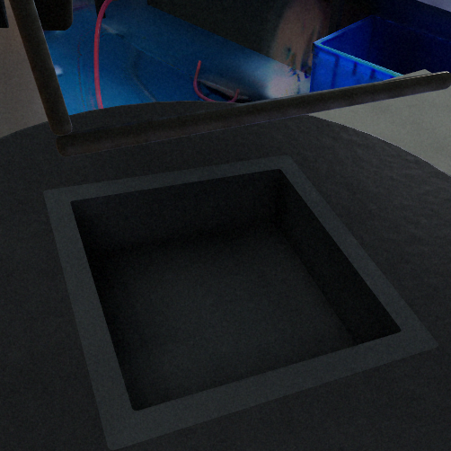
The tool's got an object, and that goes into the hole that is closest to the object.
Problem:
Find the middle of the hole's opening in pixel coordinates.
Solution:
[223, 261]
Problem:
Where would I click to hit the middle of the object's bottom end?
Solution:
[216, 122]
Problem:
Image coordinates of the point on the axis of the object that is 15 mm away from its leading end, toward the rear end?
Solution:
[202, 49]
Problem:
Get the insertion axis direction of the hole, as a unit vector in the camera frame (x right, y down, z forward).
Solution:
[-0.10, 0.63, 0.77]
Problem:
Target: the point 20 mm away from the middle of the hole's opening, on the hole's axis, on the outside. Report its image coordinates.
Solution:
[224, 204]
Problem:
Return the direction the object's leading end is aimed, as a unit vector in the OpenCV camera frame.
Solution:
[0.15, 0.89, 0.44]
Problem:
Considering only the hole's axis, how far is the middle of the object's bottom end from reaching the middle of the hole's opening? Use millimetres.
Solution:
42.4 mm
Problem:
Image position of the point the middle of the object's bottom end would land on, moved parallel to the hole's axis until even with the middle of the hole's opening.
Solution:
[216, 261]
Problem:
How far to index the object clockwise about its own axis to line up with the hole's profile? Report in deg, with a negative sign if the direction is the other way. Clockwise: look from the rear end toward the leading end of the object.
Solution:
-1
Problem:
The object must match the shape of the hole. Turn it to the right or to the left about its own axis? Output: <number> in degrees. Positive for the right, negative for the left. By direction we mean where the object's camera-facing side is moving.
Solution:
1
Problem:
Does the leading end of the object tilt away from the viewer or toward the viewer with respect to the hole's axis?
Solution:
Toward
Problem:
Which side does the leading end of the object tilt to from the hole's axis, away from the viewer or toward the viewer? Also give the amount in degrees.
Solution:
25 deg toward
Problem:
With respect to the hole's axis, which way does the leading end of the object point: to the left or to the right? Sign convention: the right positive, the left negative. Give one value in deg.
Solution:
12
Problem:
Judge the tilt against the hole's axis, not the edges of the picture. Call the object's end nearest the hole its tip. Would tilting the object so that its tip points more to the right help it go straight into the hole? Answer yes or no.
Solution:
no
